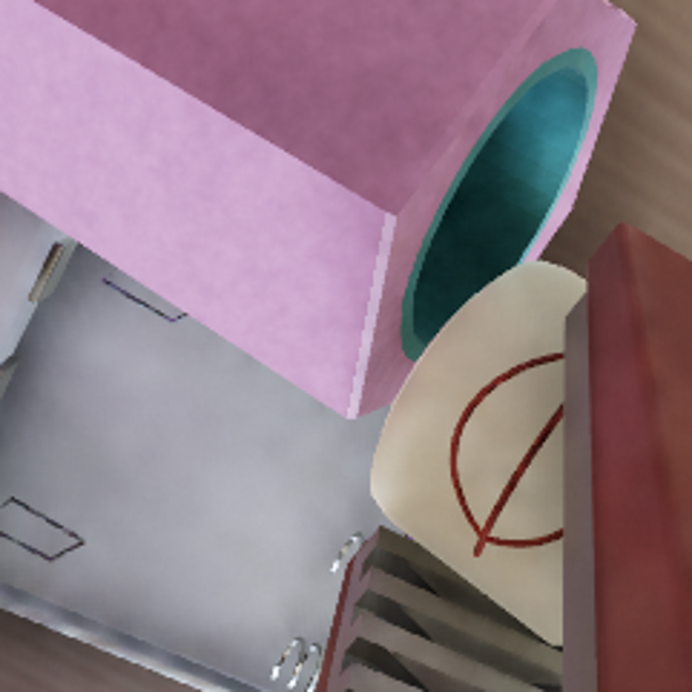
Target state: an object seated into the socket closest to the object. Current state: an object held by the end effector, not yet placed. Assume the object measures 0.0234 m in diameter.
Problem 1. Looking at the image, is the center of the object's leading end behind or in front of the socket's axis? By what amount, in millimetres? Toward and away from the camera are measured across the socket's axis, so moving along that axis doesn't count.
1 mm in front
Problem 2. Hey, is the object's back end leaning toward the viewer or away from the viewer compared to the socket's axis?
toward
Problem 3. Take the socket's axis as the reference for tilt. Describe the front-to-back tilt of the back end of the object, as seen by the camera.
Leaning toward the camera
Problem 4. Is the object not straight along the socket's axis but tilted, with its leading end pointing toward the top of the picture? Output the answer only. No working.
yes
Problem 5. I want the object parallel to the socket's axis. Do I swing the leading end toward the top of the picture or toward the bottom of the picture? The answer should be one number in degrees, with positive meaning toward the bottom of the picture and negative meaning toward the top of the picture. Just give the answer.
2
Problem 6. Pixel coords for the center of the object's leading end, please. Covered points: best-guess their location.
(455, 377)
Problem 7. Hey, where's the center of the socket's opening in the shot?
(503, 211)
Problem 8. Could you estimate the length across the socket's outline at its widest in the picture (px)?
317
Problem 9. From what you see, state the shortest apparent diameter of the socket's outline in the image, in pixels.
91
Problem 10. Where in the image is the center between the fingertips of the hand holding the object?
(580, 483)
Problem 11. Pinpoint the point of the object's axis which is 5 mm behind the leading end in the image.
(507, 414)
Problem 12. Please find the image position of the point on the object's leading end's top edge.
(536, 255)
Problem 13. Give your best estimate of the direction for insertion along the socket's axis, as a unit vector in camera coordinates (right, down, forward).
[-0.83, -0.51, 0.23]
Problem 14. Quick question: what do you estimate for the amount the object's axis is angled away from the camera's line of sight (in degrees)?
72
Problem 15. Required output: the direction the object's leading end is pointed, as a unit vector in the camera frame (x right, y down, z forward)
[-0.79, -0.54, 0.29]
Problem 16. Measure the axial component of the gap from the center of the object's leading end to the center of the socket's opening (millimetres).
4
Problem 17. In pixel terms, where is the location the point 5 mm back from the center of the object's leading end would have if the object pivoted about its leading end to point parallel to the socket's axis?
(510, 412)
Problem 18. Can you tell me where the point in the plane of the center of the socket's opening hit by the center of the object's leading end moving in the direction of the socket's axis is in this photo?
(414, 352)
